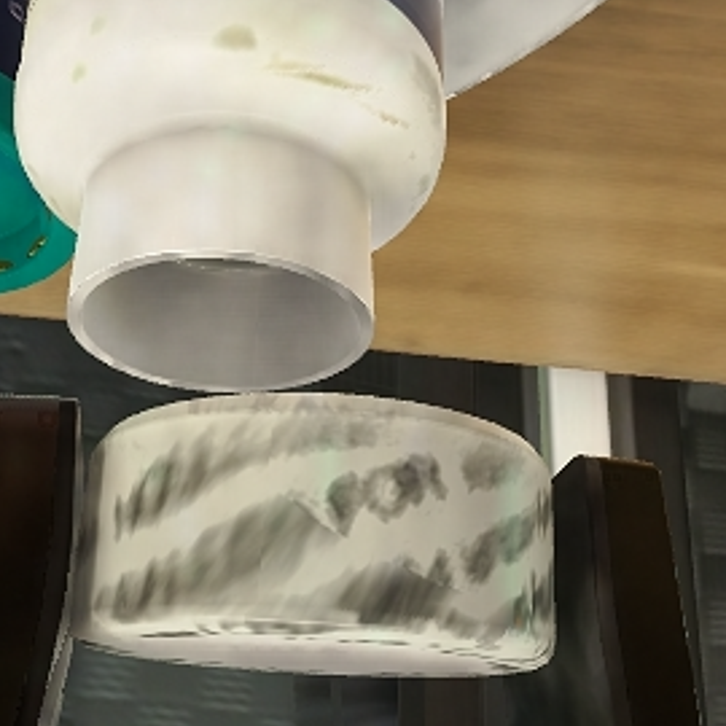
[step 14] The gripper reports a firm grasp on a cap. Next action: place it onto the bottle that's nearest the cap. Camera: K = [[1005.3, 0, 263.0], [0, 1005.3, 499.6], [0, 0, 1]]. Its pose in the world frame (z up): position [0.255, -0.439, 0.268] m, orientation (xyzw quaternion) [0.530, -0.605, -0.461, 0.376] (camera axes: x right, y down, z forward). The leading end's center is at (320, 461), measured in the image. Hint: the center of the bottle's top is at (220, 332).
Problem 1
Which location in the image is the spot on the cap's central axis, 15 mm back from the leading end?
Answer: (310, 634)

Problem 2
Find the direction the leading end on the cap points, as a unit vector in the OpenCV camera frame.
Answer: [0.06, -0.97, 0.24]

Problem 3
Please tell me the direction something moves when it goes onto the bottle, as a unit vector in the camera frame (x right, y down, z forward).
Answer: [0.03, -0.96, 0.29]

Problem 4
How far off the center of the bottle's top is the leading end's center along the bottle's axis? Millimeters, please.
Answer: 17.1 mm

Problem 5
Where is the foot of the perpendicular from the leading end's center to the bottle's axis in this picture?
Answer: (212, 493)

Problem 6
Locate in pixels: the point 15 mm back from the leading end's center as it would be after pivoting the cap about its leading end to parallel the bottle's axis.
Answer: (316, 633)

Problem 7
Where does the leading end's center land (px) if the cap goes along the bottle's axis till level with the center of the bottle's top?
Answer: (323, 285)

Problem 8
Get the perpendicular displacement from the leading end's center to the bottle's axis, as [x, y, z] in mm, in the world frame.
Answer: [-8.5, 11.3, 0.0]

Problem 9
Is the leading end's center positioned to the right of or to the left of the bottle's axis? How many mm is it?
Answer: Right, 9.7 mm

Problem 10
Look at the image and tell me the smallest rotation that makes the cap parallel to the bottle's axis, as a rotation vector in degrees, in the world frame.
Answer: [2, 3, 0]

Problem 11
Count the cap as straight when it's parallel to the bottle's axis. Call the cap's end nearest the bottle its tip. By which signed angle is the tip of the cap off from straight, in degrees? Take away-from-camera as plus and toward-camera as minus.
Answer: -3°

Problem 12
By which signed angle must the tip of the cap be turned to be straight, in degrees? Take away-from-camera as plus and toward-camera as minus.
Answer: +3°

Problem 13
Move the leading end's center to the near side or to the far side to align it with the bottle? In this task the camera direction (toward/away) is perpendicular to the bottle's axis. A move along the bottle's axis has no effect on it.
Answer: Far side

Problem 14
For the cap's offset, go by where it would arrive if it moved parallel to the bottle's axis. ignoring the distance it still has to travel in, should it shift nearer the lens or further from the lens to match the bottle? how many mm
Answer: further from the lens, 10.3 mm

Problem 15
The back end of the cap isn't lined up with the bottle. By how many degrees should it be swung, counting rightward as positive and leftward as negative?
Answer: +2°

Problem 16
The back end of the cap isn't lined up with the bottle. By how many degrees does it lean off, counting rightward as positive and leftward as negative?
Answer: -2°

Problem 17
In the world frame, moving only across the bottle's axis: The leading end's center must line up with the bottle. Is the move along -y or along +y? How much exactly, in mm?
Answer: +y, 11.3 mm
